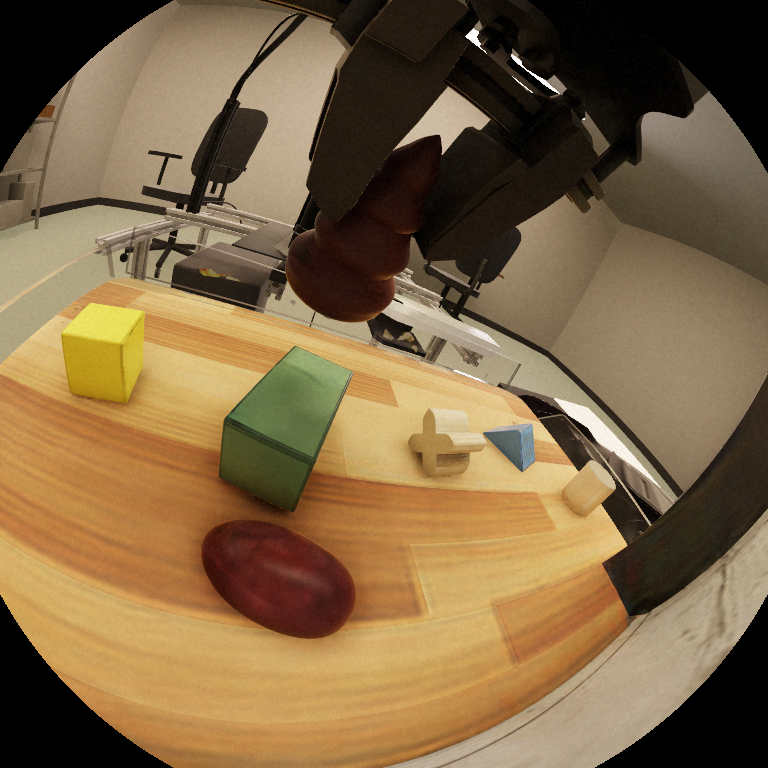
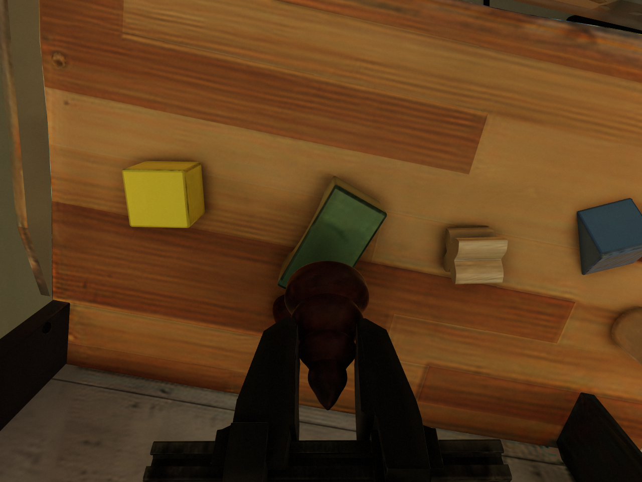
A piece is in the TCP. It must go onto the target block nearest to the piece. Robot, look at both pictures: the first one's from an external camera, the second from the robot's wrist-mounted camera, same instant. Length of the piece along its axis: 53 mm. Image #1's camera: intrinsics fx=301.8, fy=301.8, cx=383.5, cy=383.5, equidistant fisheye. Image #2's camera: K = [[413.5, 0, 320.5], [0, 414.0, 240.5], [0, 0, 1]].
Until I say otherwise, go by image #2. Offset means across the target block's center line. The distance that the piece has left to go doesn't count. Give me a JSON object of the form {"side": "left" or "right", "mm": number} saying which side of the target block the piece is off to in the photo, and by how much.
{"side": "left", "mm": 2.2}
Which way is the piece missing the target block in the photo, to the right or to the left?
It's missing it to the left.
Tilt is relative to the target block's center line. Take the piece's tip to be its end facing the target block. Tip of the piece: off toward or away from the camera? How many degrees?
Toward, 23.9°
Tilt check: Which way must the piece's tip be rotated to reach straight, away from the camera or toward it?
The tip must be rotated 23.9° away from the camera.
